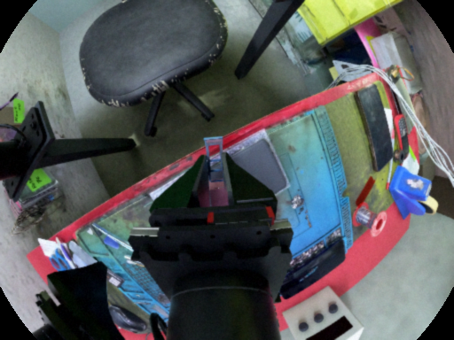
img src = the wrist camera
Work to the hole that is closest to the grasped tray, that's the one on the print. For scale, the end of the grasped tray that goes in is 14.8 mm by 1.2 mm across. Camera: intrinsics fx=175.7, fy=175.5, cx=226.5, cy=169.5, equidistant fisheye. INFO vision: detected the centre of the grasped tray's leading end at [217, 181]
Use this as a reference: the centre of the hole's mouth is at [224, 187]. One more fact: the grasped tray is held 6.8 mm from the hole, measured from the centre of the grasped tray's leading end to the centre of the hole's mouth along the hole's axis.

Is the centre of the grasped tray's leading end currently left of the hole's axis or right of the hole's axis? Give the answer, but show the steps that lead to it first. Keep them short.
Leading end at [217, 181], hole at [224, 187]
Gap along the axis ≈ 6.8 mm
Pushed straight in, it lands at [217, 188]
Its miss has a component of 6.2 px left
Scale that way ≈ 1.04 px/mm
Offset = 6.2 / 1.04 = 6.0 mm
Answer: left
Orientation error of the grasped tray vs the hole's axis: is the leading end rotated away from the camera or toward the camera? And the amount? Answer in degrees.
9 degrees away
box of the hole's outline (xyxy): [215, 186, 232, 188]
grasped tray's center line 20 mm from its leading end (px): [215, 161]
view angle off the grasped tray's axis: 67 degrees
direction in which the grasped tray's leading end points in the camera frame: [0.07, 0.94, 0.33]
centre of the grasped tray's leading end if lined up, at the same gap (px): [223, 180]
